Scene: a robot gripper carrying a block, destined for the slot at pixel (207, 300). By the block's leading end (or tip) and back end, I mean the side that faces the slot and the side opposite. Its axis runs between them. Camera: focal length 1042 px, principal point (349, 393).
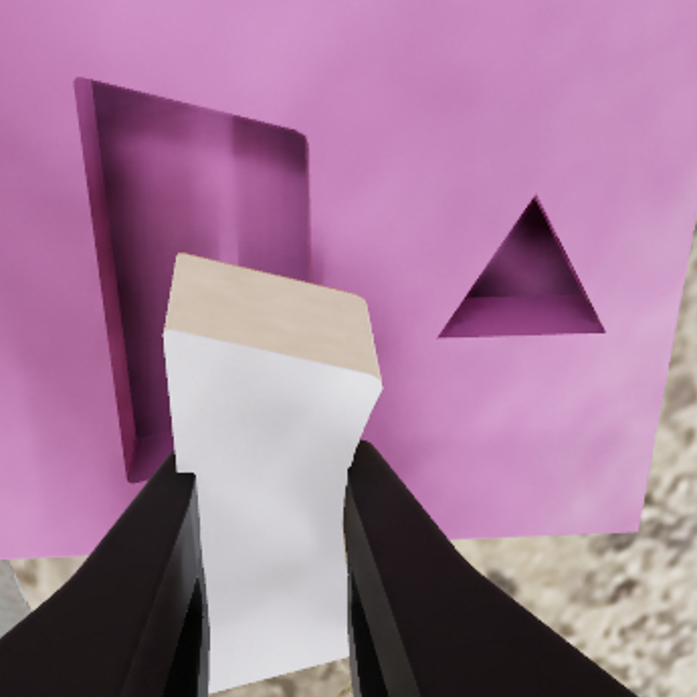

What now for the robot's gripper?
Shift the block 9.0 mm left and 15.1 mm to the near side. Then push it straight in.
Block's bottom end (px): (279, 435)
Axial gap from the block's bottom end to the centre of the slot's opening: 5.2 mm
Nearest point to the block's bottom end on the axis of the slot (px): (205, 320)
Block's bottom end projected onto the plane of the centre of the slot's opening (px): (279, 412)
